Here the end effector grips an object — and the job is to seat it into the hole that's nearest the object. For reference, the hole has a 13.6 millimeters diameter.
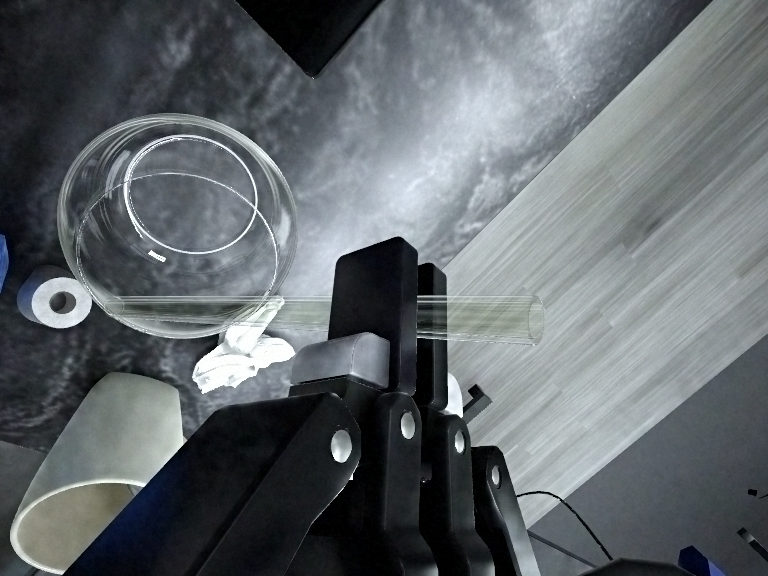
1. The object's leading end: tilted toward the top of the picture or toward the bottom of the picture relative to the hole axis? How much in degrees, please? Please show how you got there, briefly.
Leading end at (113, 306)
50 mm back along its center line: (162, 308)
If it were straight, that would be at (161, 315)
The difference has a component of 7.4 px toward the top of the picture
At about 2.4 px/mm, that's 7.4 / 2.4 = 3.1 mm
Its tail end leans asin(3.1 / 50) = 4° that way, so its leading end points toward the bottom of the picture
Final answer: down, 4°

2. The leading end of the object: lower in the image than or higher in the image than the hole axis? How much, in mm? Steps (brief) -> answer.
Leading end at (113, 306), hole at (63, 302)
Gap along the axis ≈ 74.4 mm
Pushed straight in, it lands at (63, 297)
Its miss has a component of 5.3 px toward the top of the picture
Scale that way ≈ 1.71 px/mm
Offset = 5.3 / 1.71 = 3.1 mm
Final answer: higher, 3.1 mm
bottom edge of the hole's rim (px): (59, 313)
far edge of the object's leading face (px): (124, 309)
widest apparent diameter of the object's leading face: 23 px
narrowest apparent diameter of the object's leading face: 21 px
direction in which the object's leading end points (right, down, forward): [-0.78, 0.01, 0.62]
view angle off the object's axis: 21°
